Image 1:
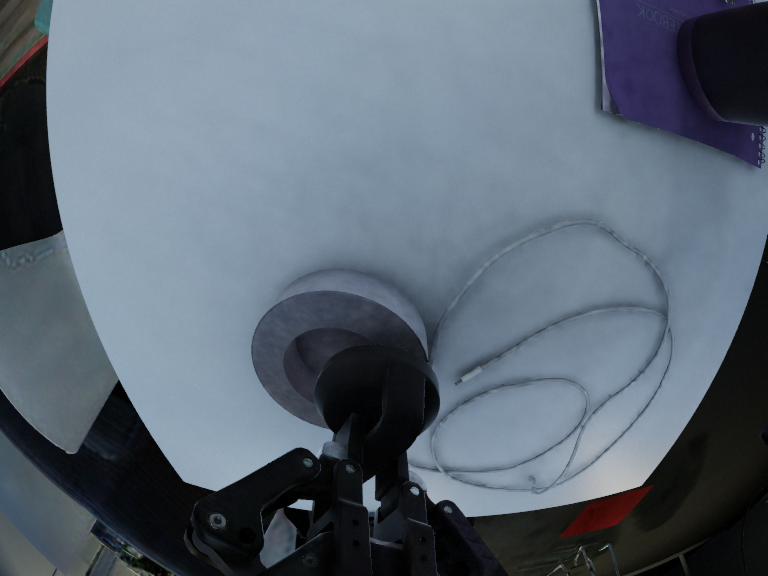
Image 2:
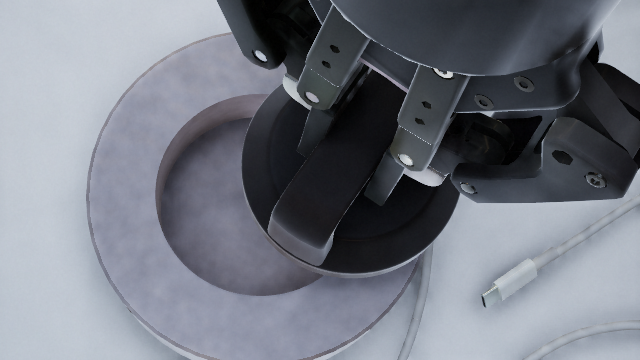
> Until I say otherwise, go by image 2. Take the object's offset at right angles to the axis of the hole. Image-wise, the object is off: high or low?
High

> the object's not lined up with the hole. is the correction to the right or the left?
to the left
